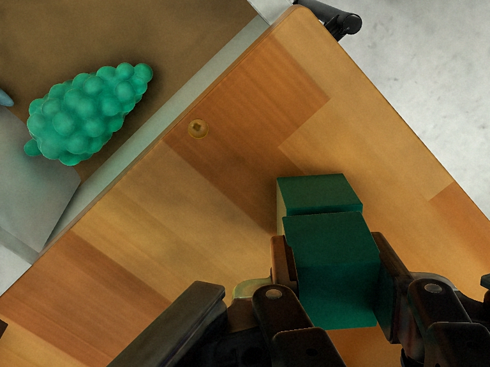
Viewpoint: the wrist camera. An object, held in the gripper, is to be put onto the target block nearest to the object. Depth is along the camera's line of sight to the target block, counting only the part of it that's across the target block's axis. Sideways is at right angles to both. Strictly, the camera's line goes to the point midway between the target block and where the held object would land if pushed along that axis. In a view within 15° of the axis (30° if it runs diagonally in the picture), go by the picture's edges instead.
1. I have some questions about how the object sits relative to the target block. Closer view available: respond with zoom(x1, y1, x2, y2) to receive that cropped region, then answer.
zoom(230, 150, 390, 310)
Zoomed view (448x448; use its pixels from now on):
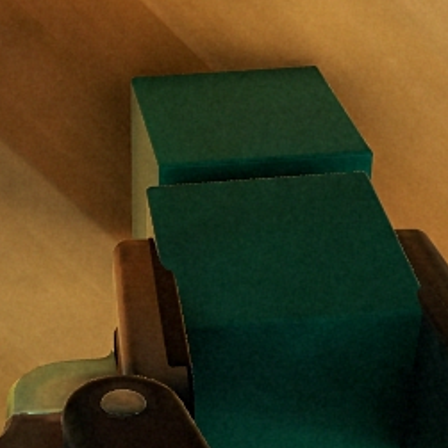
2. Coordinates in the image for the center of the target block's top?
(263, 250)
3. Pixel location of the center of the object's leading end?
(253, 265)
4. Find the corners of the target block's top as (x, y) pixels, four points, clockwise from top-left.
(160, 164), (375, 151), (358, 330), (157, 343)
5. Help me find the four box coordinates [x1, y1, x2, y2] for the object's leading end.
[145, 168, 366, 354]
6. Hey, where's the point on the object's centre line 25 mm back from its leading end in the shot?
(291, 391)
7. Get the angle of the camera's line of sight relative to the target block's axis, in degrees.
35°
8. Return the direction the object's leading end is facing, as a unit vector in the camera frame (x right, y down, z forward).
[-0.04, -0.49, 0.87]
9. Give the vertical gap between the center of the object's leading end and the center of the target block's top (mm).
4 mm
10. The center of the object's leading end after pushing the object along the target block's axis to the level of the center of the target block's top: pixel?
(247, 251)
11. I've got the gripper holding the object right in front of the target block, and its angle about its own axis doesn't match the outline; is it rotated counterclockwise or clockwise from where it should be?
It's rotated 2° counterclockwise from where it should be.
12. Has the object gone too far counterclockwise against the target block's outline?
Yes
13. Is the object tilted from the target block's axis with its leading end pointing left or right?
Right
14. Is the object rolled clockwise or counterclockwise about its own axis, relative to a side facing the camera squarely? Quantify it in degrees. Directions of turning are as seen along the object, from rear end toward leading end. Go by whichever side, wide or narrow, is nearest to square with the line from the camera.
Clockwise, 15°
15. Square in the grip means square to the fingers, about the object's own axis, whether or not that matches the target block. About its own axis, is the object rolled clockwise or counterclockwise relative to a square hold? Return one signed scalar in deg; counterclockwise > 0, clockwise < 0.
2
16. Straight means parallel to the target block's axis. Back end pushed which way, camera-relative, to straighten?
Toward the camera.
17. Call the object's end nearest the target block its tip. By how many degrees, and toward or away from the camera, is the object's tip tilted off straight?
3 degrees, toward the camera.
